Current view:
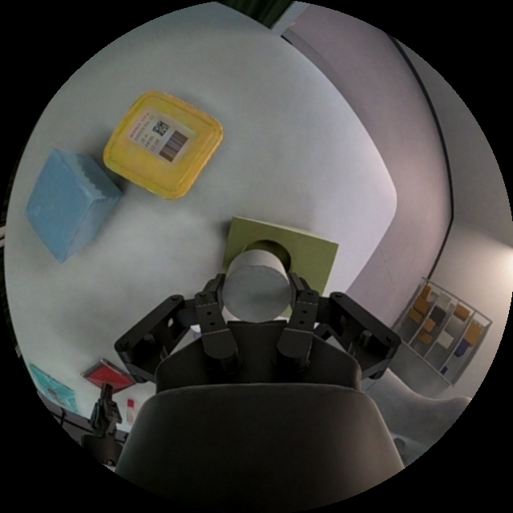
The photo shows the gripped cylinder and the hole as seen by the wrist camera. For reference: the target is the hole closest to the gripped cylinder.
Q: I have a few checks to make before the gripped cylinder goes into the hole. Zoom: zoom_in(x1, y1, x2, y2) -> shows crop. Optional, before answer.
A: zoom_in(190, 210, 310, 330)
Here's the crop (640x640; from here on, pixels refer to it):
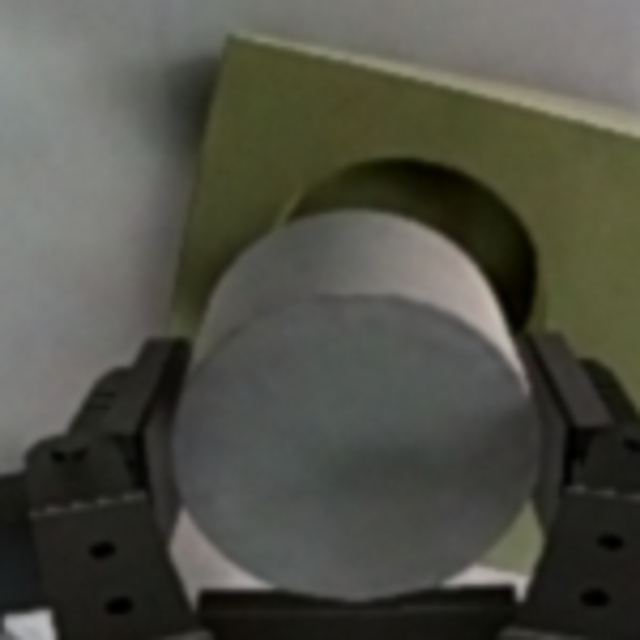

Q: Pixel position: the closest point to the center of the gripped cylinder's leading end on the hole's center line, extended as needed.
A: (396, 316)

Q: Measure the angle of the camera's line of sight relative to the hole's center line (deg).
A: 15

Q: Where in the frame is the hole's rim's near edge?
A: (438, 163)

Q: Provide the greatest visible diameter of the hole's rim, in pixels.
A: 296

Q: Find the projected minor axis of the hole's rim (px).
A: 284

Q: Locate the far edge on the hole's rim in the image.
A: (361, 439)

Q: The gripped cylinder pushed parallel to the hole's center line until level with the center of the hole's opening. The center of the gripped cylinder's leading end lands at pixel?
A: (356, 342)

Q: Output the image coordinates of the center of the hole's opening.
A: (398, 306)

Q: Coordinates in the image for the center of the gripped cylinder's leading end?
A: (352, 352)

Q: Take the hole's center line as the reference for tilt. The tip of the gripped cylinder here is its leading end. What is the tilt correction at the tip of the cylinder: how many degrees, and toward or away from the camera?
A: 6° away from the camera

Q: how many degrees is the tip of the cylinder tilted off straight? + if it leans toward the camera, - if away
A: +6°

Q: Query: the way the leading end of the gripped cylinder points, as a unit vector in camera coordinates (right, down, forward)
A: [-0.02, -0.33, 0.94]

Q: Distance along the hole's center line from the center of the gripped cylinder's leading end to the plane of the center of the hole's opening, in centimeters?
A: Hard to tell from this far: roughly 0.00 to 1.70 cm. A closer look would settle it.

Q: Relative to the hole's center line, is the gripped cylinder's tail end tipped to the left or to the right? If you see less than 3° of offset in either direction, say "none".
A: right

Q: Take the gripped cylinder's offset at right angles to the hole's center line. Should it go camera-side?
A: Yes.

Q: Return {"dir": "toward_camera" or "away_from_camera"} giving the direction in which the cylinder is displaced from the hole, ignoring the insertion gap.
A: {"dir": "away_from_camera"}

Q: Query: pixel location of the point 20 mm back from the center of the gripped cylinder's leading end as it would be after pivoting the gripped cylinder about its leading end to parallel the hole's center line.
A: (339, 390)

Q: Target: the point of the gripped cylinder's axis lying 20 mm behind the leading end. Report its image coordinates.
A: (354, 407)
